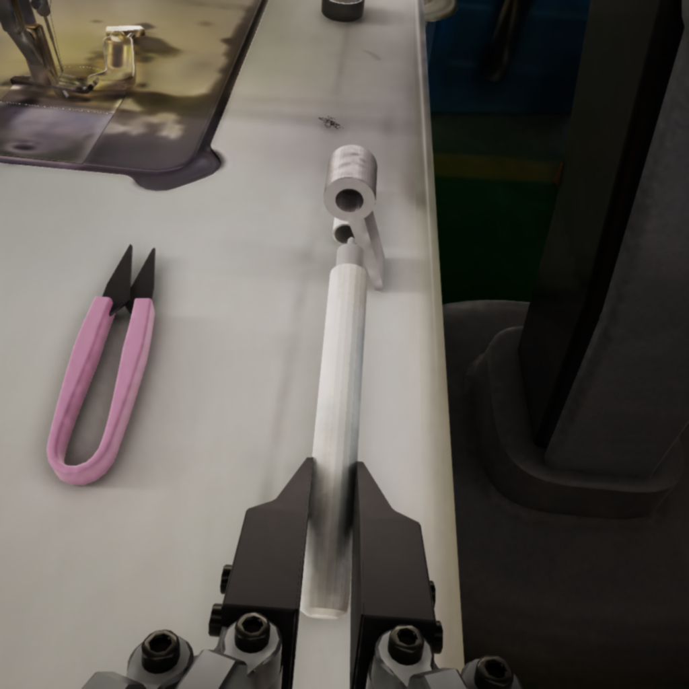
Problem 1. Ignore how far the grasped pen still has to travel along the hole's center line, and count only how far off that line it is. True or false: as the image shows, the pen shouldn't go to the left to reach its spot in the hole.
False

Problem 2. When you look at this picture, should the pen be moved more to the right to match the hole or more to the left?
left

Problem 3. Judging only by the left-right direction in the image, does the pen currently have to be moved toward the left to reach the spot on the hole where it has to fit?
Yes

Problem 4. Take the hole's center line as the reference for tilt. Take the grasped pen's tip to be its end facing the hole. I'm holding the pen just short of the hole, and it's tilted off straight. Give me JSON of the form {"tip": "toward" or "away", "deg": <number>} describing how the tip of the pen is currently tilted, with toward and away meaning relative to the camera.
{"tip": "toward", "deg": 8.6}

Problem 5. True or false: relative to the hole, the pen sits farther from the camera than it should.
False
